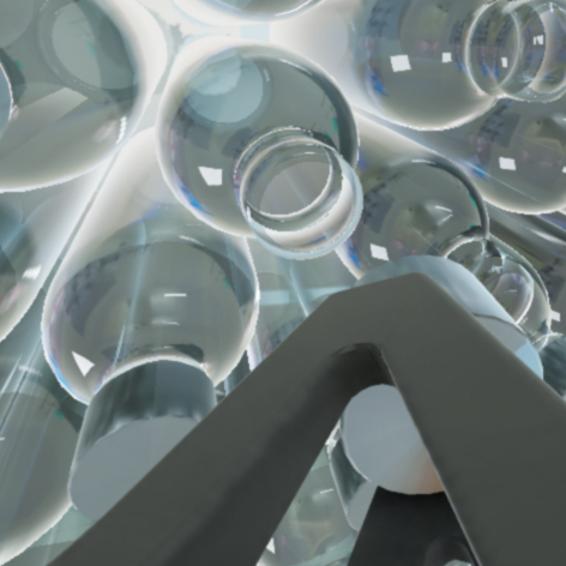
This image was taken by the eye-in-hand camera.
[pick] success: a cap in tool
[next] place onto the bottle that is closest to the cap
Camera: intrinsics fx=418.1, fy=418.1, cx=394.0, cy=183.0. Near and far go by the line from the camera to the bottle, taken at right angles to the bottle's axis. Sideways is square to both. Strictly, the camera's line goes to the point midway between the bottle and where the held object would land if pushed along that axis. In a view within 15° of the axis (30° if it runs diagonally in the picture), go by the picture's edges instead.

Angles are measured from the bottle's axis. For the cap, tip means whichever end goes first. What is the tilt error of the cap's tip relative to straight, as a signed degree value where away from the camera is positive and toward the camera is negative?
+8°
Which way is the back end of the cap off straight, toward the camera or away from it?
Toward the camera, by 8°.
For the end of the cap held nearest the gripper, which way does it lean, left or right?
left
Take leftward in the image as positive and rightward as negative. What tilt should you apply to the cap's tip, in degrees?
8°
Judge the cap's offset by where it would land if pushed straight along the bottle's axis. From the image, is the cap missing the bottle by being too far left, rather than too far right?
No
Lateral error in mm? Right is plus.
1.8 mm
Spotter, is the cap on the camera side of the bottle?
No
